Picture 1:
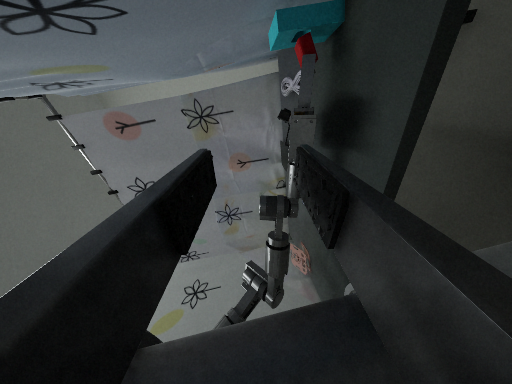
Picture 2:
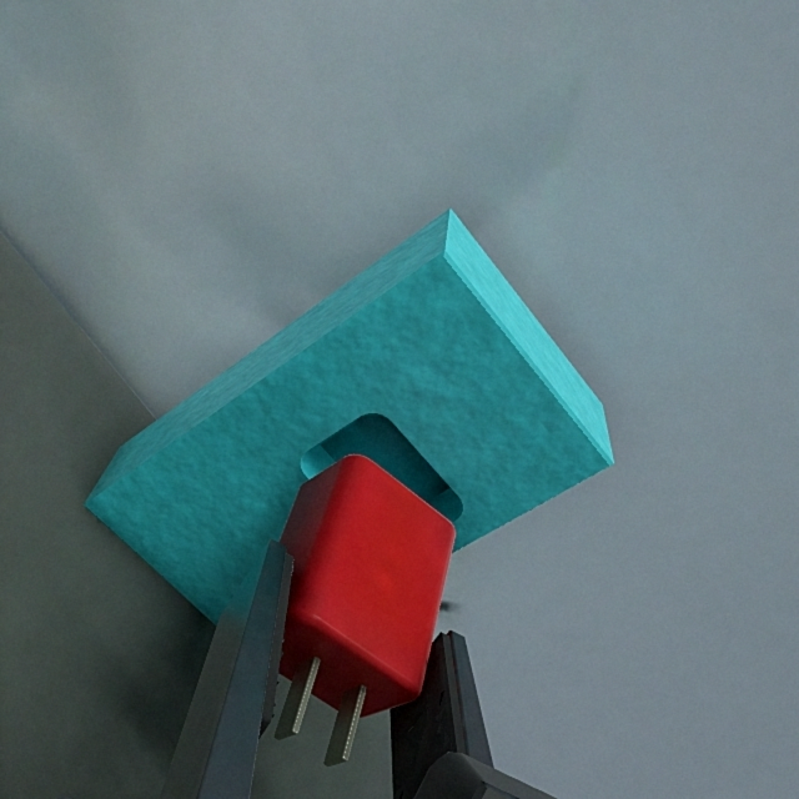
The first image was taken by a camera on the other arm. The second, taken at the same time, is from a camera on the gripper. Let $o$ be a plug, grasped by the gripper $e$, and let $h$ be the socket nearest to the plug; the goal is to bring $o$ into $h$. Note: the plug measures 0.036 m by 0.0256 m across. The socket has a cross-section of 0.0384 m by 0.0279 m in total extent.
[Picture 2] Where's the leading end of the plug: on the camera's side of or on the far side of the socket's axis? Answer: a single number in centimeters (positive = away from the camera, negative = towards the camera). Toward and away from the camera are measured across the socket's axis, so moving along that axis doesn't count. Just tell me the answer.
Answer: 0.18
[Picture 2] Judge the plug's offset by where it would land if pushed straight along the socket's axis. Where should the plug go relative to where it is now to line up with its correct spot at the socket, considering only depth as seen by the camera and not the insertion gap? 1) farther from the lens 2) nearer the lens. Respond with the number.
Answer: 2
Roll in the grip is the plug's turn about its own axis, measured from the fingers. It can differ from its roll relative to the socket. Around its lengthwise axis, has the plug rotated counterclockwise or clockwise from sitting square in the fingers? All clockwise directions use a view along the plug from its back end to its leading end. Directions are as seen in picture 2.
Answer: Clockwise
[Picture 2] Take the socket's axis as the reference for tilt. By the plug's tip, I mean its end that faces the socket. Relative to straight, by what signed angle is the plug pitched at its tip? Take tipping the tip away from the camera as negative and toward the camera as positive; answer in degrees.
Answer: +15°
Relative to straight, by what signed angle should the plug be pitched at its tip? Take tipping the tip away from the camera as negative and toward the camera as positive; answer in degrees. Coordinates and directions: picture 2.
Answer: -15°
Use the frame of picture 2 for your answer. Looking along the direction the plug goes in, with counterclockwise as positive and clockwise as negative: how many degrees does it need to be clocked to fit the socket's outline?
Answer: -7°
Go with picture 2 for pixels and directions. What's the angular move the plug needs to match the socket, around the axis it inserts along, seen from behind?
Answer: 7 degrees clockwise
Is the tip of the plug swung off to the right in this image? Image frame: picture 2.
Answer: Yes.
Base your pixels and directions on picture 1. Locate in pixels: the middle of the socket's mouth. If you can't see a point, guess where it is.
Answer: (300, 36)
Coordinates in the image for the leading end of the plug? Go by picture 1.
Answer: (301, 40)
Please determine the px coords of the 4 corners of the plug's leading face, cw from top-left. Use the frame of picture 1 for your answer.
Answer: (297, 38), (310, 30), (305, 42), (293, 49)
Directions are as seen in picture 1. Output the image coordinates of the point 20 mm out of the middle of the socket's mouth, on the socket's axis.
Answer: (301, 49)
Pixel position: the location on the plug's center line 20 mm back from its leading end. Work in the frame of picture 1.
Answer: (305, 51)
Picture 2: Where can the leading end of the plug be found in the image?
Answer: (378, 507)
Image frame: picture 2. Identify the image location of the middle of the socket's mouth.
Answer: (382, 486)
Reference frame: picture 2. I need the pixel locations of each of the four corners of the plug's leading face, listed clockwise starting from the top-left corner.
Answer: (293, 486), (357, 445), (464, 528), (397, 561)
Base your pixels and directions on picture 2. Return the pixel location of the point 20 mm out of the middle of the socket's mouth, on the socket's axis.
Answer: (373, 535)
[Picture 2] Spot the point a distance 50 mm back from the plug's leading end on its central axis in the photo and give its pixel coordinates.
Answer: (324, 687)
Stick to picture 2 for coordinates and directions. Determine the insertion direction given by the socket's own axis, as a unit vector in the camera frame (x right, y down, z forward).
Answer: [0.09, -0.50, 0.86]
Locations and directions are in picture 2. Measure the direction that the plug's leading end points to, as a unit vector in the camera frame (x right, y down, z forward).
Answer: [0.21, -0.68, 0.70]
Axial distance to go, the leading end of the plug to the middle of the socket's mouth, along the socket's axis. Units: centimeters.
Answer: 0.64 cm
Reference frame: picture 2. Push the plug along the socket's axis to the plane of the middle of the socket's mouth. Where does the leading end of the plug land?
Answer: (381, 492)
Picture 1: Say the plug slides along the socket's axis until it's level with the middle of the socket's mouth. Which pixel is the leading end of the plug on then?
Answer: (301, 36)
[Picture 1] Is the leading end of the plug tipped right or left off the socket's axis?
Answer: Left
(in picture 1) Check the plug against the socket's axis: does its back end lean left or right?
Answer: Right
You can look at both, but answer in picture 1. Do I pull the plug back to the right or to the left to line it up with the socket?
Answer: left
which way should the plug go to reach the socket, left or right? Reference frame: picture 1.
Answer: left
